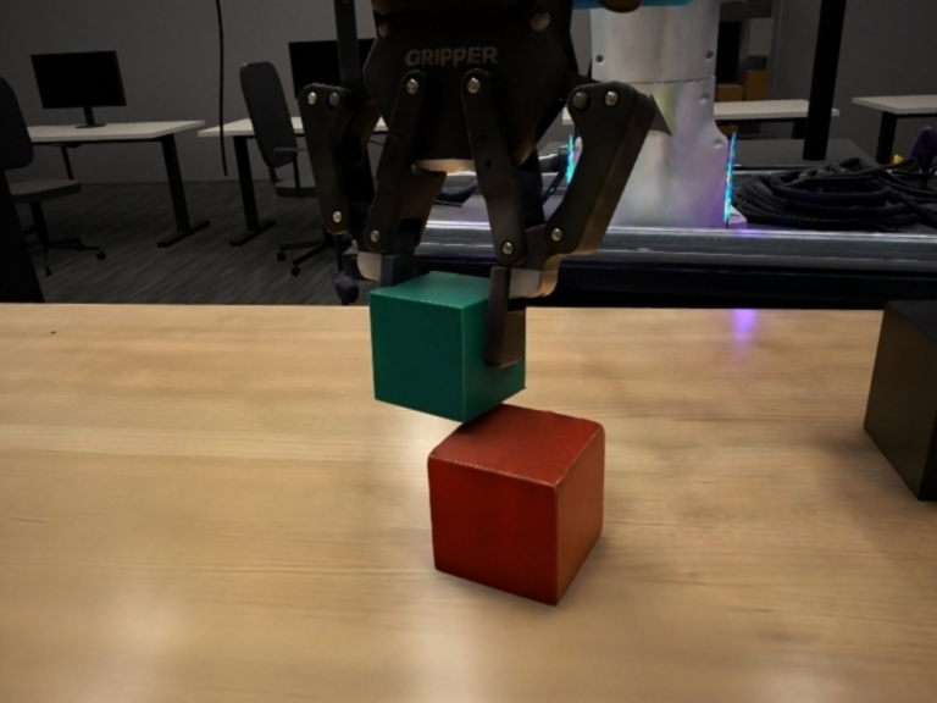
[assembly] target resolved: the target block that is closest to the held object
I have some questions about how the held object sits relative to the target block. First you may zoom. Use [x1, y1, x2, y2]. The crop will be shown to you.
[280, 160, 760, 640]
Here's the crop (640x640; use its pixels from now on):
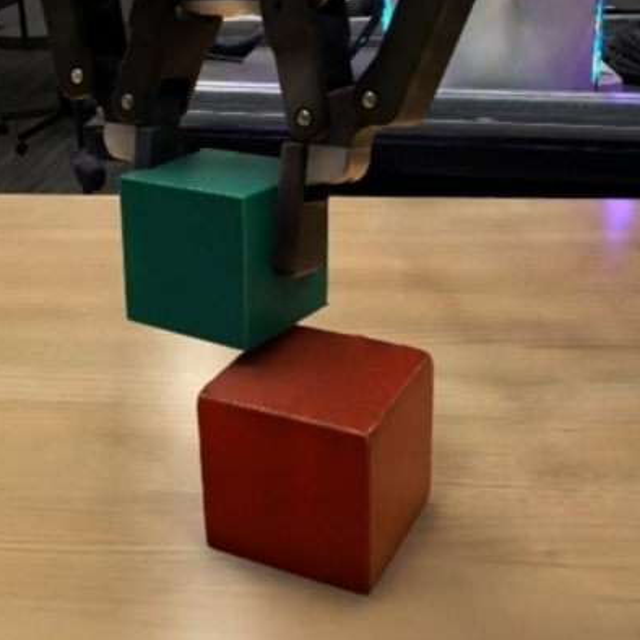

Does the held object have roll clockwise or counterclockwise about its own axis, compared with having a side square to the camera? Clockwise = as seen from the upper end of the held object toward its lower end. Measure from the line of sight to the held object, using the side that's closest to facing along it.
Clockwise

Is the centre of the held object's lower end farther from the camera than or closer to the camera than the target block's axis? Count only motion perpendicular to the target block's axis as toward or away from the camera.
Farther

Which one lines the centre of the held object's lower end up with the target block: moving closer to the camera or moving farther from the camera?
Closer

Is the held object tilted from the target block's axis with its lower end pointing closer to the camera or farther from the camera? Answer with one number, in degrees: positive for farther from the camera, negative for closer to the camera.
-4

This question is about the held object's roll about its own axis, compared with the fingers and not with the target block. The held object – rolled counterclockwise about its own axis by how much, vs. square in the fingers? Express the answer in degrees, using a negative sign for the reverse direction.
-6

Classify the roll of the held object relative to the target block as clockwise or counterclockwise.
Clockwise

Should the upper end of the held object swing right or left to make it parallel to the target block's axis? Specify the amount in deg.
Left, 2°

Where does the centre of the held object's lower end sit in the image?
x=229, y=313

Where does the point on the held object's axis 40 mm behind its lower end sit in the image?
x=227, y=185

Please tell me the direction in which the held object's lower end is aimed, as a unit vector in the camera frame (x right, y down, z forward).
[0.01, 0.95, 0.31]

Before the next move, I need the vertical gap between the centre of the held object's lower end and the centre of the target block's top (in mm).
3 mm

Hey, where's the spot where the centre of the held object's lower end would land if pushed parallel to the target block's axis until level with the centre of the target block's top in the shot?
x=229, y=322
